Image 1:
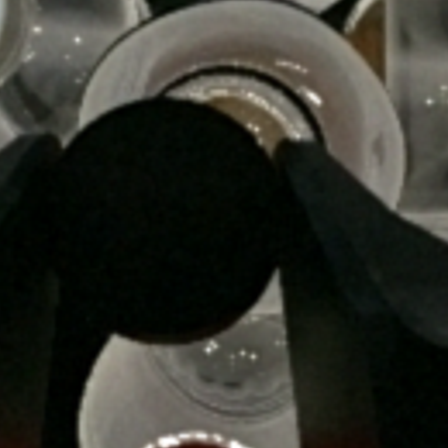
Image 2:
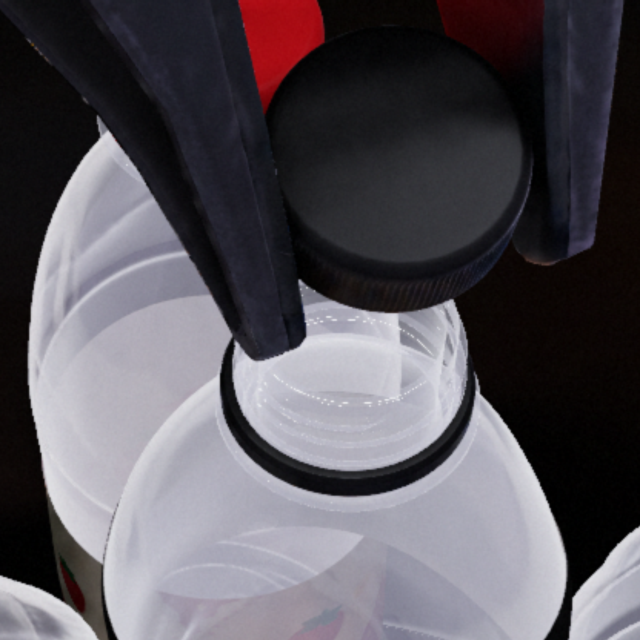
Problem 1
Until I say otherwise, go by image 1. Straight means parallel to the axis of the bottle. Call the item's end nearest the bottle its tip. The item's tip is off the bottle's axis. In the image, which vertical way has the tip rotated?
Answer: Down
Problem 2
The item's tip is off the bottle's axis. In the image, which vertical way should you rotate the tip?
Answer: Up
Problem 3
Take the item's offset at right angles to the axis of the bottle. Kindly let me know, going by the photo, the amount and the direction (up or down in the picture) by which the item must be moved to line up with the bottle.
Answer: Up, 6.8 mm
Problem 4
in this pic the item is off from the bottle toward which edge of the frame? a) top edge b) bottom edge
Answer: b
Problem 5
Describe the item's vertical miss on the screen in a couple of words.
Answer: Too far down
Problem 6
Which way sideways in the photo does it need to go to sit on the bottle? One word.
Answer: right
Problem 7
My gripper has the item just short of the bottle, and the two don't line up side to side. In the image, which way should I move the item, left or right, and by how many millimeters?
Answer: Right, 6.4 mm
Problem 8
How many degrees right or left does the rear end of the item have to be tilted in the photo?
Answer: 4.2° left.
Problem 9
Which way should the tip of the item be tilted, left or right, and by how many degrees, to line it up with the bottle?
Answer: Right, 4.2 degrees
